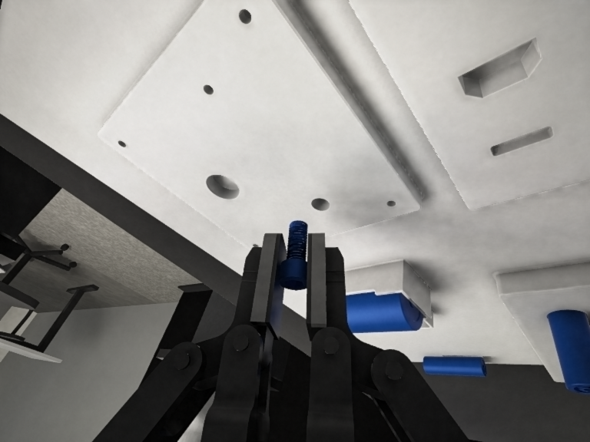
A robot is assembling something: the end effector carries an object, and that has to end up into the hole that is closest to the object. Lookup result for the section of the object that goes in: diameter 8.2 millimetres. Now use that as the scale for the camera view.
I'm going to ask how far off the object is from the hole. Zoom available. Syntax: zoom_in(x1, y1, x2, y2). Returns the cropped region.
zoom_in(250, 180, 400, 330)
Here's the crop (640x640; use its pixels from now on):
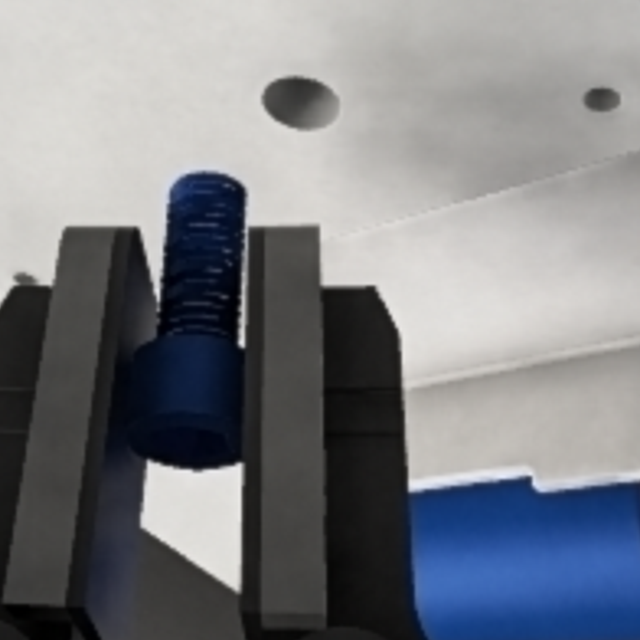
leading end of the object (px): [208, 191]
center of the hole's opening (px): [301, 104]
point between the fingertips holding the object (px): [196, 336]
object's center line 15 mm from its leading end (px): [199, 316]
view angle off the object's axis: 55°

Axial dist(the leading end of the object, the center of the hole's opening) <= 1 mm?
no
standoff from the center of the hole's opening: 16 mm
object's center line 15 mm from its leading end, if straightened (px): [175, 311]
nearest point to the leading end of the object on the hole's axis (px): [275, 219]
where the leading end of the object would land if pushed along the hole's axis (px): [239, 77]

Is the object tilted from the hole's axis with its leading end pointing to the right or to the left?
left

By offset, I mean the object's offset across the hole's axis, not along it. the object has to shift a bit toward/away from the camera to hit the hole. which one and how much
away, 2 mm

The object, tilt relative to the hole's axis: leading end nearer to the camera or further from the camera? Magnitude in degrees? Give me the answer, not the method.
0°
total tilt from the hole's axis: 9°
